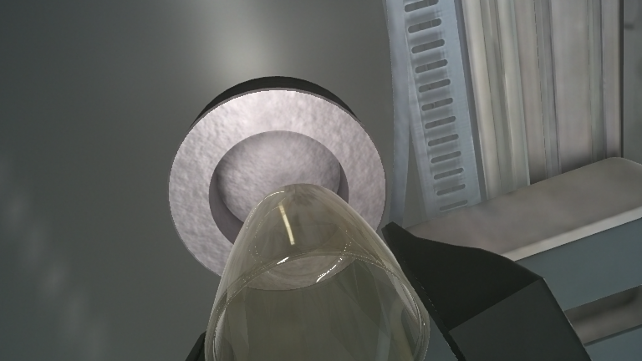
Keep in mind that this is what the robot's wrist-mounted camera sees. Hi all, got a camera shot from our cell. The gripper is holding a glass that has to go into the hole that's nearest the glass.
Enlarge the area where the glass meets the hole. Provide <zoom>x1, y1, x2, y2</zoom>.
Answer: <zoom>180, 51, 490, 361</zoom>
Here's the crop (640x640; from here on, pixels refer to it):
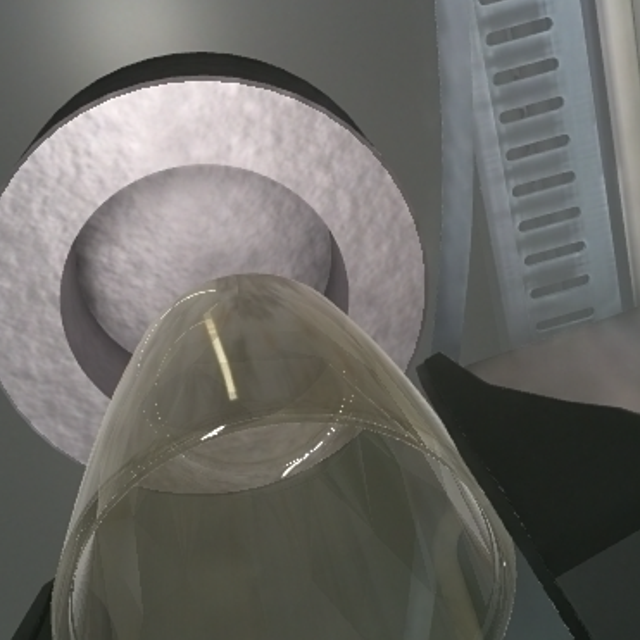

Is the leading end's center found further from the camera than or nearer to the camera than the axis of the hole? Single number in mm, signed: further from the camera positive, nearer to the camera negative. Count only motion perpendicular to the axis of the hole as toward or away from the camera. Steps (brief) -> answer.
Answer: Leading end at (248, 378), hole at (206, 304)
Gap along the axis ≈ 13.8 mm
Pushed straight in, it lands at (245, 352)
Its miss has a component of 51.3 px further from the camera
Scale that way ≈ 3.7 px/mm
Offset = 51.3 / 3.7 = 13.9 mm
Answer: 13.9

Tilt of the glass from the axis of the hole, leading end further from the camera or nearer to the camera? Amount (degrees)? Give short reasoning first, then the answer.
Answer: Leading end at (248, 378)
50 mm back along its center line: (269, 504)
If it were straight, that would be at (263, 500)
The difference has a component of 4.2 px further from the camera
At about 4.54 px/mm, that's 4.2 / 4.54 = 0.9 mm
Its back end leans asin(0.9 / 50) = 1° that way, so its leading end points nearer to the camera
Answer: 1 degree nearer

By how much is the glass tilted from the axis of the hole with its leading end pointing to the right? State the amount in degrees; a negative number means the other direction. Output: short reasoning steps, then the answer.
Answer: Leading end at (248, 378)
50 mm back along its center line: (269, 504)
If it were straight, that would be at (263, 500)
The difference has a component of 6.2 px to the right
At about 5.36 px/mm, that's 6.2 / 5.36 = 1.2 mm
Its back end leans asin(1.2 / 50) = 1° that way, so its leading end points to the left
Answer: -1
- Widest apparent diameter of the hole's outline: 289 px
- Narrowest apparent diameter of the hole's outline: 265 px
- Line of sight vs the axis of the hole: 23 degrees
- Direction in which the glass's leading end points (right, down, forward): [-0.12, -0.36, 0.92]
